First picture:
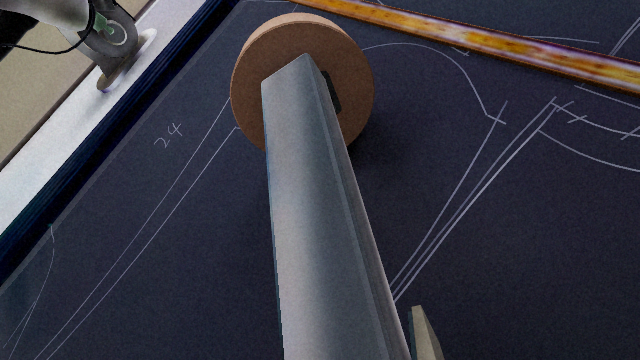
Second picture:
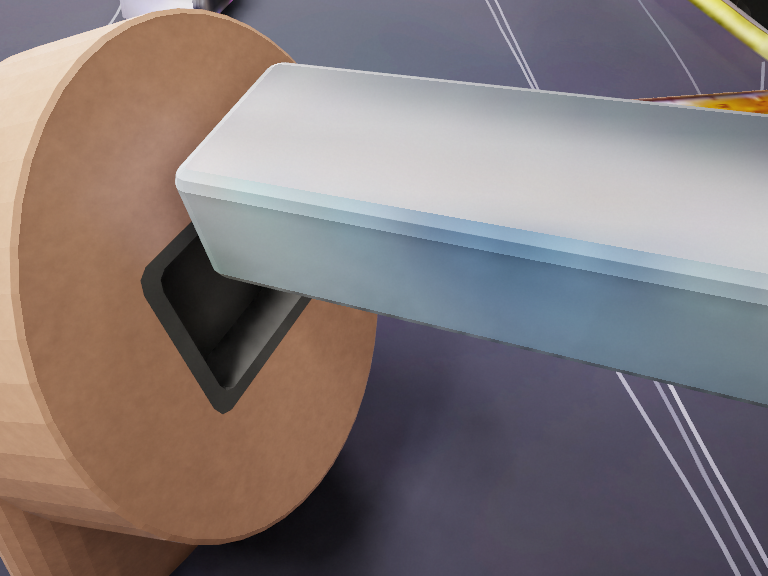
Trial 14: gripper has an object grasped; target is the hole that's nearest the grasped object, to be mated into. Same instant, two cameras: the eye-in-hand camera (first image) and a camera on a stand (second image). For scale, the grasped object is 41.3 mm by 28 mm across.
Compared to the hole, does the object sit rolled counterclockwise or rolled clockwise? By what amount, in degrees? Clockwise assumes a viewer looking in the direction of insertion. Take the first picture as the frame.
Counterclockwise, 9°
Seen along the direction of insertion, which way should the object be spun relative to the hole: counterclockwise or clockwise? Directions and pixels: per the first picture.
It should be spun clockwise.
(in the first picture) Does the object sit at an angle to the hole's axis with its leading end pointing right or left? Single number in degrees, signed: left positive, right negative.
1
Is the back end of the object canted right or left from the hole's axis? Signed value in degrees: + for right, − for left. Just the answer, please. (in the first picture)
1
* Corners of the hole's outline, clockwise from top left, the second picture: (266,164), (318,273), (226,397), (155,278)
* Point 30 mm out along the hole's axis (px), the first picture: (308,122)
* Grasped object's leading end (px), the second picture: (241,166)
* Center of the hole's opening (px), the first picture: (305,105)
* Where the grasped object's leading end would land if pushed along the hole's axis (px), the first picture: (292,74)
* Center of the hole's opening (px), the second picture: (247,275)
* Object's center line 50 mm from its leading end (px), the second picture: (462,204)
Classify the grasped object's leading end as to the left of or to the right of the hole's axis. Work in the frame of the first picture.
Left
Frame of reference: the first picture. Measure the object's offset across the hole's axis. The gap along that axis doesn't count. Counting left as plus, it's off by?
5.9 mm
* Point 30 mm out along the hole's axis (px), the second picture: (355,268)
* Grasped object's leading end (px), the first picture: (293,80)
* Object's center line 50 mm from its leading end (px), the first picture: (302,128)
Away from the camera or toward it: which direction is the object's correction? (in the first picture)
Away from the camera.
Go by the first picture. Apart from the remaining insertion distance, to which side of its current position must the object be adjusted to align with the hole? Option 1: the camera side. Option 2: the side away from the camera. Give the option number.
2
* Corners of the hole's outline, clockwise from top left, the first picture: (270,100), (322,74), (337,110), (289,131)
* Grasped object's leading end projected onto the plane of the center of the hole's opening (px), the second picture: (199,172)
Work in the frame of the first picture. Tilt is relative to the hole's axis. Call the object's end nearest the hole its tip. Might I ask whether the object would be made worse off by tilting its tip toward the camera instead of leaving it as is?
Yes
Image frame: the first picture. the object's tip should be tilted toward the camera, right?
no
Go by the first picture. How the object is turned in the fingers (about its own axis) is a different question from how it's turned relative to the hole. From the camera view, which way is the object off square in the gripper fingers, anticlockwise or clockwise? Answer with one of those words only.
clockwise
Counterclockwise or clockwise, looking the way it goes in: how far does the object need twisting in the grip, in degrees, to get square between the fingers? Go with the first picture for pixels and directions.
counterclockwise, 2 degrees
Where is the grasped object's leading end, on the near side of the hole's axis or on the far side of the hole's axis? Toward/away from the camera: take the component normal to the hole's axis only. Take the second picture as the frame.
Near side
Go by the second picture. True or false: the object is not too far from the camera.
True
